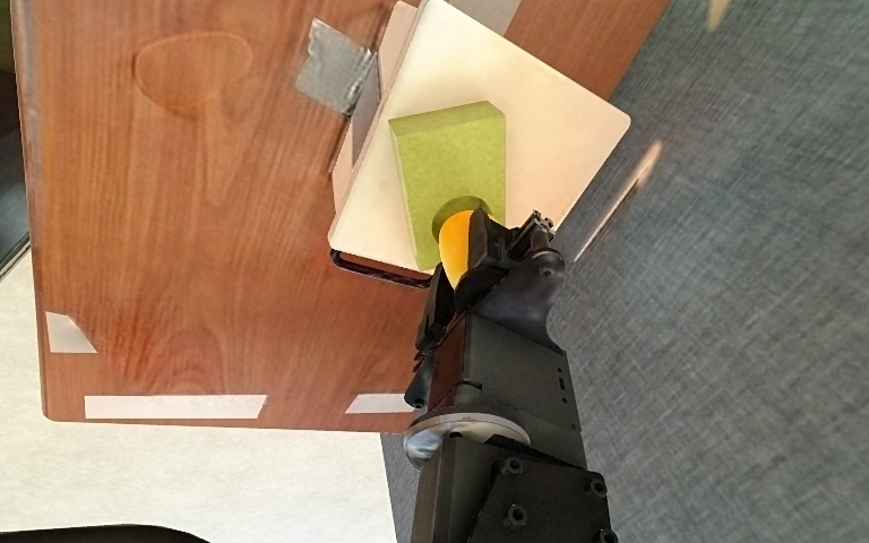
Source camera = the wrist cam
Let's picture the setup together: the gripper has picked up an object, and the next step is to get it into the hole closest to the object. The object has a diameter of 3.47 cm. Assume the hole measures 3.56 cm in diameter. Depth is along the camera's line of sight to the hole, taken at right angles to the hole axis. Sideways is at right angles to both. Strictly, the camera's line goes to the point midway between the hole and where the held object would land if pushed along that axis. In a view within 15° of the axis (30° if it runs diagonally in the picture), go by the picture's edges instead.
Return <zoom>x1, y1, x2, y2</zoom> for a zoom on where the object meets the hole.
<zoom>410, 140, 550, 280</zoom>
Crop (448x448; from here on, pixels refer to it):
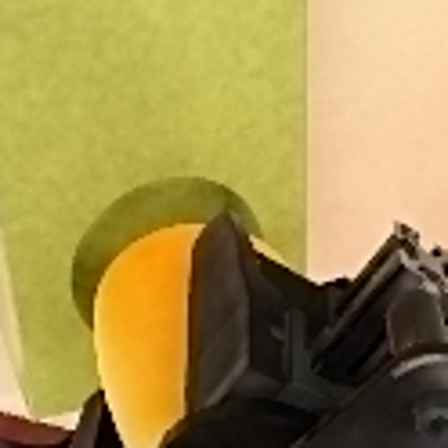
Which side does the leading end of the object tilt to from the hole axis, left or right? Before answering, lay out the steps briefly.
Leading end at (198, 312)
10 mm back along its center line: (197, 346)
If it were straight, that would be at (217, 344)
The difference has a component of 17.8 px left
At about 6.21 px/mm, that's 17.8 / 6.21 = 2.9 mm
Its back end leans asin(2.9 / 10) = 17° that way, so its leading end points right
Final answer: right
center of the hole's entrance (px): (168, 268)
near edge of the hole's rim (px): (124, 194)
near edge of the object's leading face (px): (155, 229)
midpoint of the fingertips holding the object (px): (208, 348)
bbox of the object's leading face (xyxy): [94, 221, 302, 393]
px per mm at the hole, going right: 5.7
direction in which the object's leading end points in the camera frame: [0.08, -0.62, 0.78]
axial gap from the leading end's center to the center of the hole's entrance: 15.2 mm
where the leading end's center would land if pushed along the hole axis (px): (171, 266)
